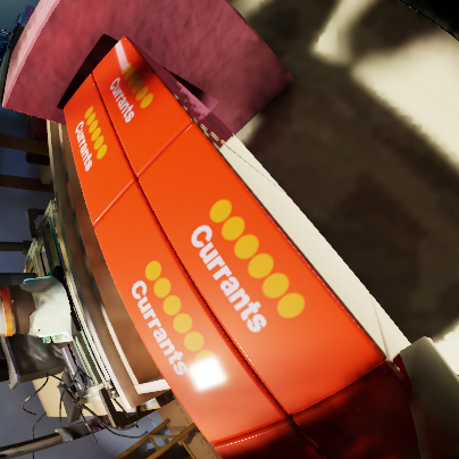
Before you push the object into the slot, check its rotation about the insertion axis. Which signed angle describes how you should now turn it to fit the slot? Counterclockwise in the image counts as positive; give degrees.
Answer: +9°
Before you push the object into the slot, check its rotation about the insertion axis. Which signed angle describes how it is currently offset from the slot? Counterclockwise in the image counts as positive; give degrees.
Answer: -9°
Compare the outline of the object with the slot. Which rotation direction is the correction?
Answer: Counterclockwise
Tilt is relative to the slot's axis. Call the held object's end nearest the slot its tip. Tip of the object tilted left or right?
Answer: Left
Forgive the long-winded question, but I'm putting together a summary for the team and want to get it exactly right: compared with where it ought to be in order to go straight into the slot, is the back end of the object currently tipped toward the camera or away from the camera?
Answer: Toward
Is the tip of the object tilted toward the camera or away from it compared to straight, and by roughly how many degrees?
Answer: Away from the camera, 4°
